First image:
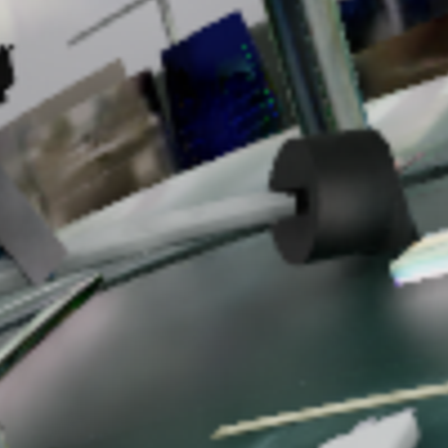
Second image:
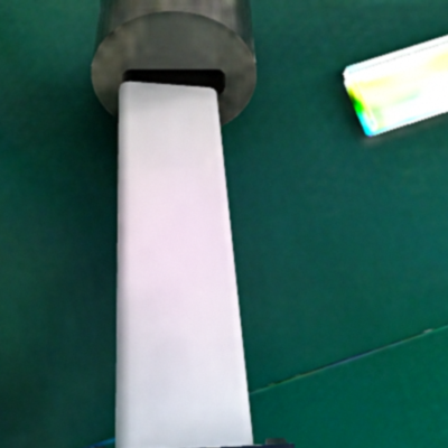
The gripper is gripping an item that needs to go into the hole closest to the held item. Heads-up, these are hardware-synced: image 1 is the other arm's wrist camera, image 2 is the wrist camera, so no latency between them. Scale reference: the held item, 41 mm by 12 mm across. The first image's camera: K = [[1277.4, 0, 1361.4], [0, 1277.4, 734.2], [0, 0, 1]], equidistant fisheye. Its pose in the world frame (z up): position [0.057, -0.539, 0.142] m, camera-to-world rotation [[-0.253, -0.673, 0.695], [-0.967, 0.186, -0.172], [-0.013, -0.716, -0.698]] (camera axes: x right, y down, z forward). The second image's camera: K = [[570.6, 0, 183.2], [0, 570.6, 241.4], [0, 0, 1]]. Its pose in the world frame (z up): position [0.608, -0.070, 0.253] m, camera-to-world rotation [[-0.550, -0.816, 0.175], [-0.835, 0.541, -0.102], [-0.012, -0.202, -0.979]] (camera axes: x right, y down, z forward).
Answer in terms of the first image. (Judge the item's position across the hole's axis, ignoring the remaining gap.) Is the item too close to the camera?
No.

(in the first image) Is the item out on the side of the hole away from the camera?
Yes

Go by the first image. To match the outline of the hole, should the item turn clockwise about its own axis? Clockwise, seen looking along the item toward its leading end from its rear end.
No

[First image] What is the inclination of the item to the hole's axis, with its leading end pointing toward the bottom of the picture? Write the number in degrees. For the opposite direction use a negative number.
-1

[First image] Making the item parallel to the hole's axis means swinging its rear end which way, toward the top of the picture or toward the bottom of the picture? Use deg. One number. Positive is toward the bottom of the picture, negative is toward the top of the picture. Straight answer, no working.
-1

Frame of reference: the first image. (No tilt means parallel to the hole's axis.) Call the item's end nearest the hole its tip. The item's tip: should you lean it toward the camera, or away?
toward

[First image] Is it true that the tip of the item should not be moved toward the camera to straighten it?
No

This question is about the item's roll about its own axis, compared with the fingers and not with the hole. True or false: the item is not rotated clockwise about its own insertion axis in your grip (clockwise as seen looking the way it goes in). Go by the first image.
False

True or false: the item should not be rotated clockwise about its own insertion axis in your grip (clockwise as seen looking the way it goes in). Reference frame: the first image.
True
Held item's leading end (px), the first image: (278, 204)
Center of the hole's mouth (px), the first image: (291, 202)
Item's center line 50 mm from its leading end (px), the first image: (201, 221)
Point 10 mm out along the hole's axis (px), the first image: (276, 205)
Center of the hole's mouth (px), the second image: (174, 82)
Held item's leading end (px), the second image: (168, 94)
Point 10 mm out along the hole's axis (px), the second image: (173, 99)
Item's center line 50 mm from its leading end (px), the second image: (172, 193)
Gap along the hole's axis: 7.5 mm
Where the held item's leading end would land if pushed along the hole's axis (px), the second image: (168, 82)
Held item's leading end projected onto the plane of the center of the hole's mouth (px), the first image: (290, 202)
